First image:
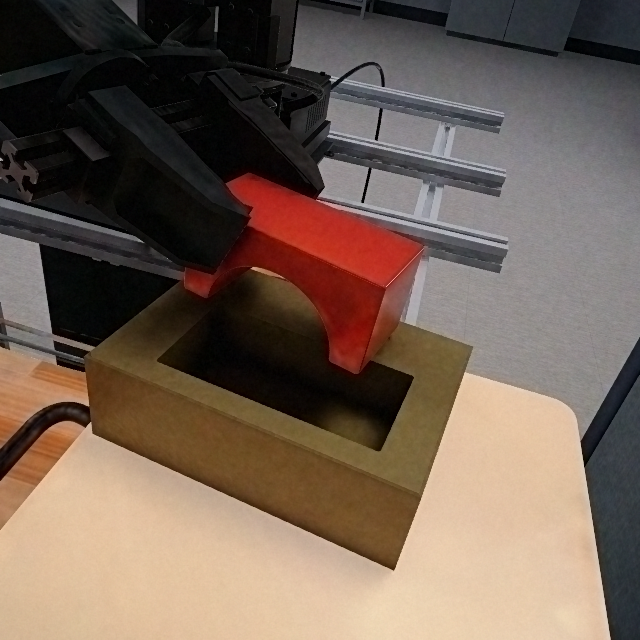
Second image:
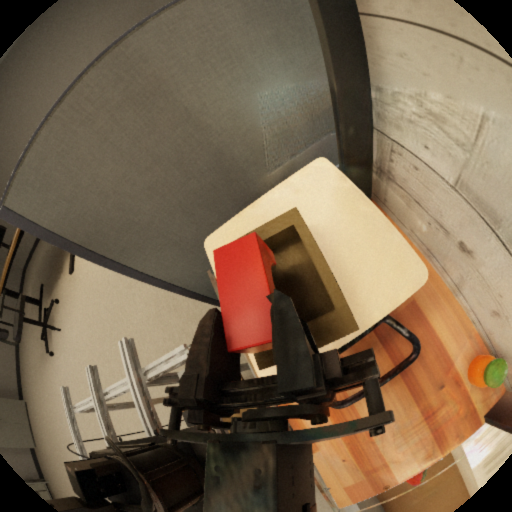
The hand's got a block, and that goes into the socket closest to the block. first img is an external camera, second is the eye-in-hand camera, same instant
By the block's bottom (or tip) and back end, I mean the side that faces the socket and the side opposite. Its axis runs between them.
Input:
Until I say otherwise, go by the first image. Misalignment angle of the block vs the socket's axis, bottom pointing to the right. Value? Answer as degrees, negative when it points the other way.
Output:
-2
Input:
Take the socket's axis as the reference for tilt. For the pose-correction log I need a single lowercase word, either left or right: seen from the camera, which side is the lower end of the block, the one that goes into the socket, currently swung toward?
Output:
left
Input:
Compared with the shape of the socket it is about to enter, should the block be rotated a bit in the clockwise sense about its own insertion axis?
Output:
No
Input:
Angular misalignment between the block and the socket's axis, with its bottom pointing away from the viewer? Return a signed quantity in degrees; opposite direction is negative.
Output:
1
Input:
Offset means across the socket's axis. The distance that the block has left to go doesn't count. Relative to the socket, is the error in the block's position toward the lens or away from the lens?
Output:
Away from the lens
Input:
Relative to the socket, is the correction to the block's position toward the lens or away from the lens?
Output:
Toward the lens
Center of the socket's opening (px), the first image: [288, 368]
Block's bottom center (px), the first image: [291, 308]
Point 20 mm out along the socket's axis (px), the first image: [297, 310]
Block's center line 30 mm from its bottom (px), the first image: [307, 222]
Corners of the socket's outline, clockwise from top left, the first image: [155, 360], [217, 303], [414, 376], [380, 452]
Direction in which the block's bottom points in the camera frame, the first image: [-0.18, 0.79, 0.59]
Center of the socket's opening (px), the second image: [290, 274]
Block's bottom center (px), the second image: [263, 301]
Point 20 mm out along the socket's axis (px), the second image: [281, 264]
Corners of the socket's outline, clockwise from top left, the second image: [253, 245], [293, 224], [335, 309], [286, 331]
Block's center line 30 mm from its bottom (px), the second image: [241, 289]
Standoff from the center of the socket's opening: 4 mm
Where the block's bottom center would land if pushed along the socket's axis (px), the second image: [266, 302]
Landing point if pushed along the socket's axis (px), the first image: [289, 318]
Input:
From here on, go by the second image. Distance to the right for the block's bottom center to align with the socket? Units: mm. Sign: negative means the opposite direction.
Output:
17
